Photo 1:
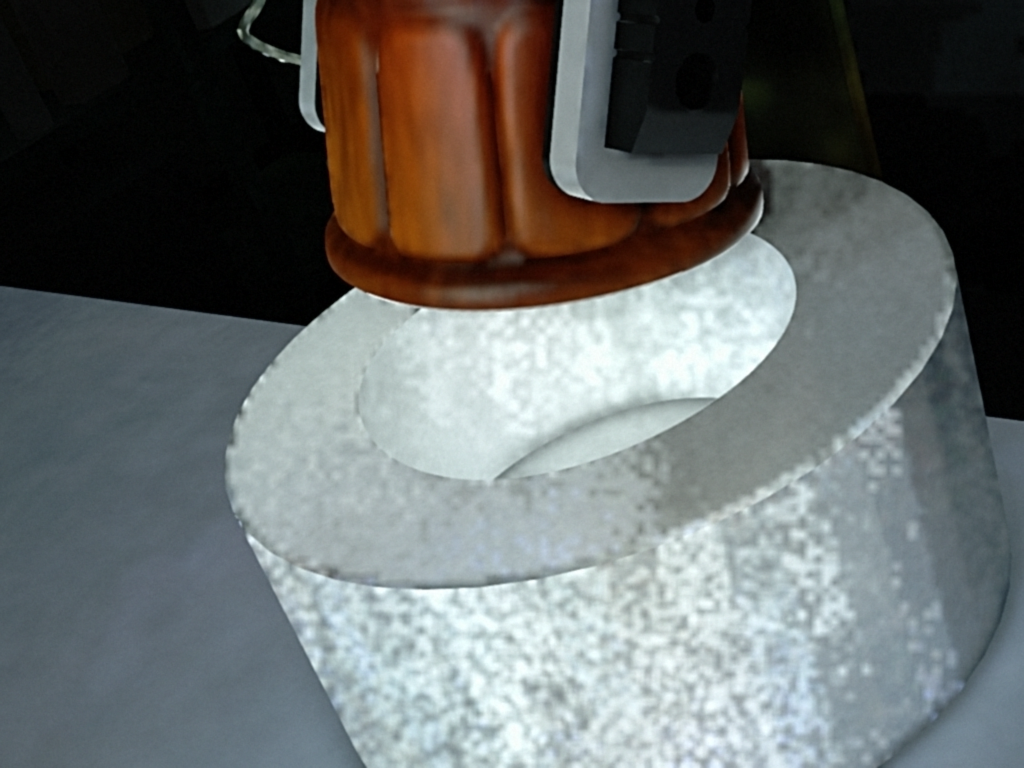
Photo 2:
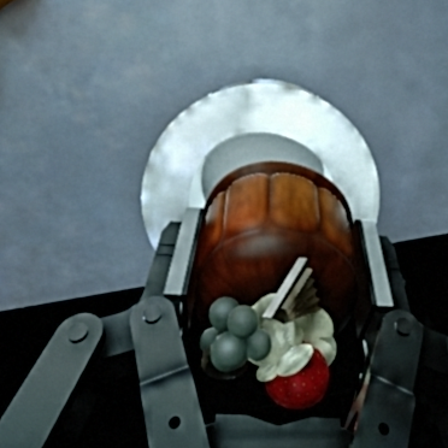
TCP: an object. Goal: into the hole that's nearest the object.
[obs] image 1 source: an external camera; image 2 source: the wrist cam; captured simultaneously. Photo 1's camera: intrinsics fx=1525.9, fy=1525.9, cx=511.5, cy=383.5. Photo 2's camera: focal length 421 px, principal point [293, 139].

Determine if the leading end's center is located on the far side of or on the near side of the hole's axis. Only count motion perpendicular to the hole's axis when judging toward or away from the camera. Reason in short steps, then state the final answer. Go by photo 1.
Photo 1: leading end at [544, 230], hole at [571, 335]
Photo 2: leading end at [277, 226], hole at [262, 203]
Let g be the gap along the axis, d the offset away from photo 1's camera, and s the offset to the right in photo 1
s ≈ 1.3 mm
In photo 1 it looks 15.5 mm out along the axis: 0.88 g + 0.47 d = 15.5
In photo 2 it looks 6.2 mm across the axis (right is positive): 0.84 d - 0.55 s = 6.2
Solving: g = 13.2 mm, d = 8.2 mm
So: far side

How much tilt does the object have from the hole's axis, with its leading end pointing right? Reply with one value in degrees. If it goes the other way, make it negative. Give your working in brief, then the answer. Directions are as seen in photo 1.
Leading end at [544, 230]
30 mm back along its center line: [518, 22]
If it were straight, that would be at [477, 37]
The difference has a component of 44.7 px right
At about 7.42 px/mm, that's 44.7 / 7.42 = 6.0 mm
Its back end leans asin(6.0 / 30) = 12° that way, so its leading end points left
So: -12

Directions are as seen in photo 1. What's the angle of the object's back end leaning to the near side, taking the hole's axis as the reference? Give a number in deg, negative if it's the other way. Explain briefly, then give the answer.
If it were straight, the object would be seen about 66° from end-on
It's seen about 71° from end-on
Its back end leans 71 - 66 = 5° to the far side, so its leading end points to the near side
So: -5
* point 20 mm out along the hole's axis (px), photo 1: [528, 213]
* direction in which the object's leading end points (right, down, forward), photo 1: [0.12, 0.90, 0.42]
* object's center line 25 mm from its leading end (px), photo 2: [275, 265]
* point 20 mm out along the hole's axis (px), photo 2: [262, 219]
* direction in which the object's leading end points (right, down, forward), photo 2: [-0.01, -0.38, 0.92]
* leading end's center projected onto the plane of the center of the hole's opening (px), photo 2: [276, 215]
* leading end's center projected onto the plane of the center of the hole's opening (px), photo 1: [571, 307]
